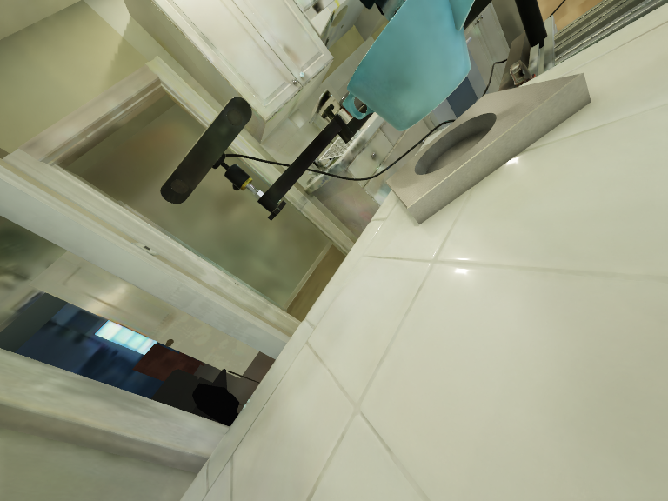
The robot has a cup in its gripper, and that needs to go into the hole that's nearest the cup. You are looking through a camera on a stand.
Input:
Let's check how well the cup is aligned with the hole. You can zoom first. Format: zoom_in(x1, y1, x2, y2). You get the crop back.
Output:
zoom_in(330, 0, 590, 260)
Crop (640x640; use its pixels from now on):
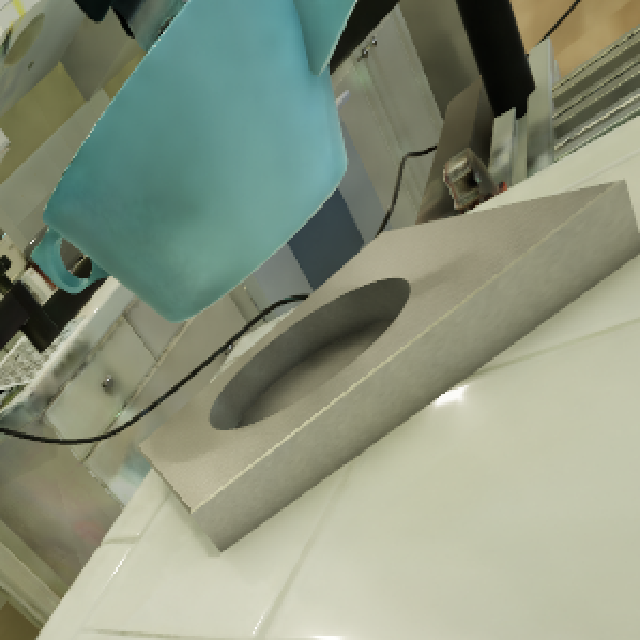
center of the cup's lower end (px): (250, 255)
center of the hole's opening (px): (296, 358)
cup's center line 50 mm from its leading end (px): (175, 126)
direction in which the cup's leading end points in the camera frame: [0.69, 0.64, 0.34]
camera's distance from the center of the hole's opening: 26.0 cm
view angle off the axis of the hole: 70 degrees
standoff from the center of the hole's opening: 44.0 mm
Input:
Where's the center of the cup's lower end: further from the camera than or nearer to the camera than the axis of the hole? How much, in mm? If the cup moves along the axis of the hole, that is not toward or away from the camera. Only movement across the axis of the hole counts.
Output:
Unclear from this view: probably between 1.0 mm nearer and 10.0 mm further. A closer look or another angle would help.
